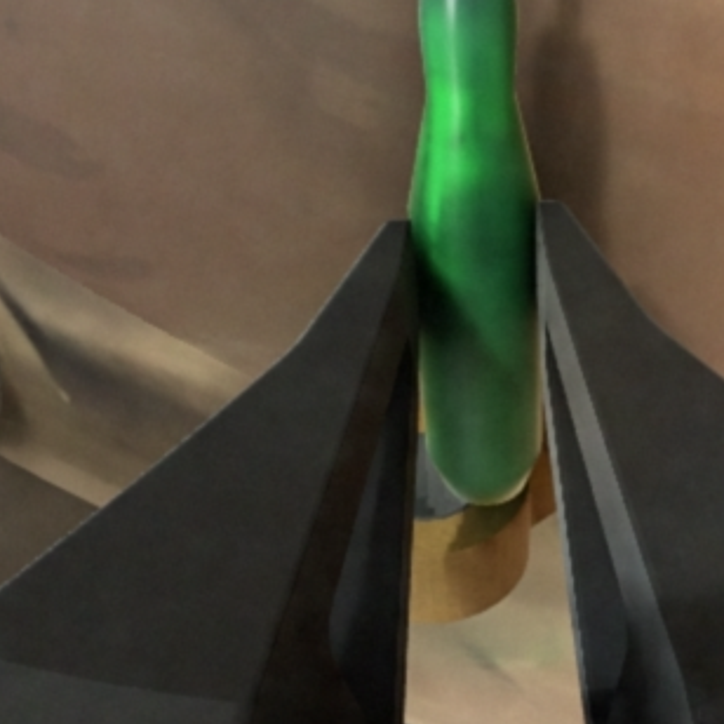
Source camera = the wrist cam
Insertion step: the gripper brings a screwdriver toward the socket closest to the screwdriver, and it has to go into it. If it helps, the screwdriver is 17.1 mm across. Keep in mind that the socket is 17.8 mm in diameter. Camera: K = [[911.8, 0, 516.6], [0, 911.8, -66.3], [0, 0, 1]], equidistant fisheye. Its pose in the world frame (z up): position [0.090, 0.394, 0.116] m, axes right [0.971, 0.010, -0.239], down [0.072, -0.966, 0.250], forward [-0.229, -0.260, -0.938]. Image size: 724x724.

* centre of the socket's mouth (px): (424, 475)
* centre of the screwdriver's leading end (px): (485, 479)
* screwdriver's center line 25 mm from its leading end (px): (480, 365)
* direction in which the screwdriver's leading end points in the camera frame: [0.01, 0.97, 0.26]
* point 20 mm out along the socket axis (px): (418, 387)
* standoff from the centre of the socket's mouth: 1 mm
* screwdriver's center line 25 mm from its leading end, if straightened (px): (484, 366)
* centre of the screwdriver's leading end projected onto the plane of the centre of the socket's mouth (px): (485, 484)
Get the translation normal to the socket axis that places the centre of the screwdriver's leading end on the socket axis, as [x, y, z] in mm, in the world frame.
[-9.7, 0.0, 0.7]
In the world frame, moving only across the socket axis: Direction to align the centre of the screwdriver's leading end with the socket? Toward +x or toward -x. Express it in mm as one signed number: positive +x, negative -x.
-10
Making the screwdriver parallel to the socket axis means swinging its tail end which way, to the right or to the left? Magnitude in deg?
right, 1°
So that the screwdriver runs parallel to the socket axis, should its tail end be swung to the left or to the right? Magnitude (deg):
right, 1°
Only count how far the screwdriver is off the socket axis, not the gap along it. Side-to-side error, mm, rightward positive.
9 mm
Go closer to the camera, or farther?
Farther.
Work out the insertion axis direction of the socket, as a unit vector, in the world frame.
[0.00, -1.00, 0.00]
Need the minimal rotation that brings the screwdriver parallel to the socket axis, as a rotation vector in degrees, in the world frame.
[0, 0, -1]
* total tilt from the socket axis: 1°
